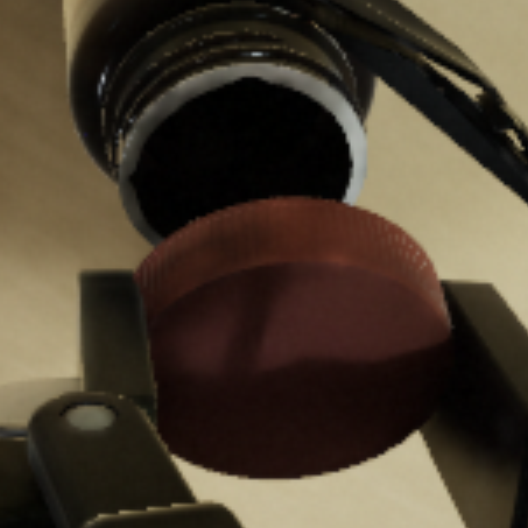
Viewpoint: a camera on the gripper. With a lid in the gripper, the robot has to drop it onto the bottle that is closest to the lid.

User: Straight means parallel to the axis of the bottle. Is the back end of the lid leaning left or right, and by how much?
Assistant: Left, 3°
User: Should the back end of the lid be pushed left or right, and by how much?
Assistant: Right, 3°
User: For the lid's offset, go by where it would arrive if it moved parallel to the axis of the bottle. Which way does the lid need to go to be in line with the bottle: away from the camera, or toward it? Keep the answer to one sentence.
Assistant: It needs to go toward the camera.
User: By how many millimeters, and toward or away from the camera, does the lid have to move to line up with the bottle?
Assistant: 6.7 mm toward the camera.
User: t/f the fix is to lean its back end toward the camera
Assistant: true
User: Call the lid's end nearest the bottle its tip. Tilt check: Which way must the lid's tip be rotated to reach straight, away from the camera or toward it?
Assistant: The tip must be rotated 4° away from the camera.
